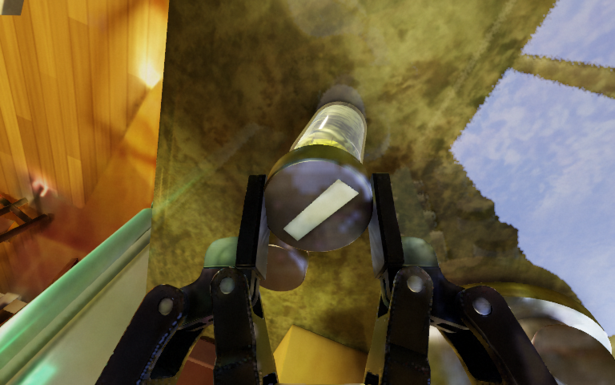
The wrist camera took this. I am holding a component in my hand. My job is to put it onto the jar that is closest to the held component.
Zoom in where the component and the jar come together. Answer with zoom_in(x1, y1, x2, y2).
zoom_in(190, 60, 410, 280)
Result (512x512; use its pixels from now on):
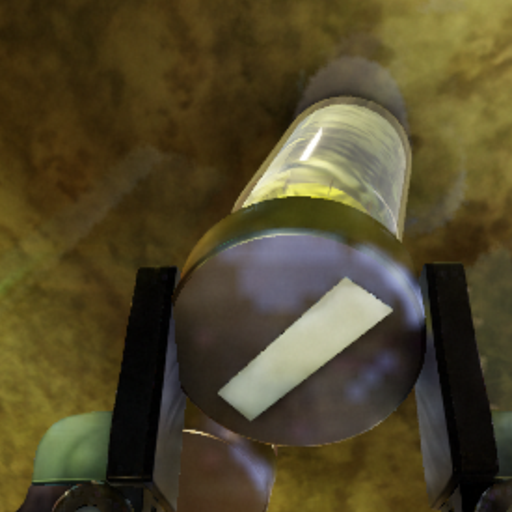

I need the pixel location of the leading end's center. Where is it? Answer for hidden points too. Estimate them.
(299, 310)

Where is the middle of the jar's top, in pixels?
(303, 269)

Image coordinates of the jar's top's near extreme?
(326, 190)

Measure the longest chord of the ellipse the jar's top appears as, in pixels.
173

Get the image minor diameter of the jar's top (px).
152

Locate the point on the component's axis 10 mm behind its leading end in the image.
(297, 340)

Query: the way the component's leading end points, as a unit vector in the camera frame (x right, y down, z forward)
[0.07, -0.51, 0.86]

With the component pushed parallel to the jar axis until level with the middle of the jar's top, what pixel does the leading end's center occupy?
(316, 247)

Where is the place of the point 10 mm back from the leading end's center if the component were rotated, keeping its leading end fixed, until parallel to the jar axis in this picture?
(291, 339)

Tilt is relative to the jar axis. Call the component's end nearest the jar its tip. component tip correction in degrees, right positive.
6

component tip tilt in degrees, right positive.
-6

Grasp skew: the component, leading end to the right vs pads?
Yes

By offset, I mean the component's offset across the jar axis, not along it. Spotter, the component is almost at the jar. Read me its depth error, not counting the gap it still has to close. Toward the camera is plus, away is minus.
+6.3 mm

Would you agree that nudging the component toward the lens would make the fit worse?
Yes
